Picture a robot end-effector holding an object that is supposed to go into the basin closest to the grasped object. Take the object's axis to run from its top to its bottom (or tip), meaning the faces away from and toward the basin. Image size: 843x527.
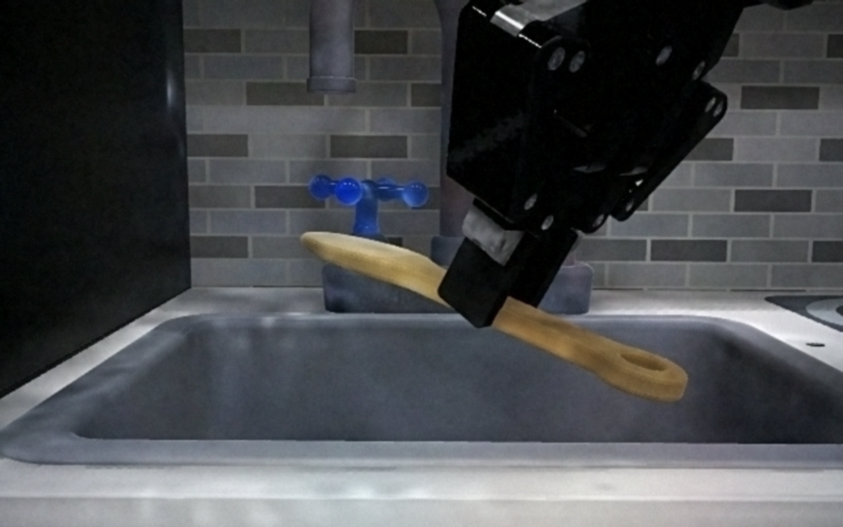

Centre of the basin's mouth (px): (468,363)
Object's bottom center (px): (465,307)
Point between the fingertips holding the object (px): (482,308)
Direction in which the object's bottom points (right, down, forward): [-0.24, 0.95, 0.21]
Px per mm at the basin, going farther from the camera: 0.7
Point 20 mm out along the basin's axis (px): (469,307)
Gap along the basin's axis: 19.6 mm
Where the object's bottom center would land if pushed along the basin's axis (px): (464,362)

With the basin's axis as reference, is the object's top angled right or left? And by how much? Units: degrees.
Right, 14 degrees

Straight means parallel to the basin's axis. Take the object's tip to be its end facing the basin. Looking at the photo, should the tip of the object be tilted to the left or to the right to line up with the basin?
To the right.

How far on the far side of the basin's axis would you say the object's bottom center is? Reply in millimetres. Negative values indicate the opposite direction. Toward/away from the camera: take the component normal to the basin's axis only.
1.9

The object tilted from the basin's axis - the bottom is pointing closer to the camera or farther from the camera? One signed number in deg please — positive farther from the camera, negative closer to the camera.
4
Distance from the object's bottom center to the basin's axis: 2.4 mm
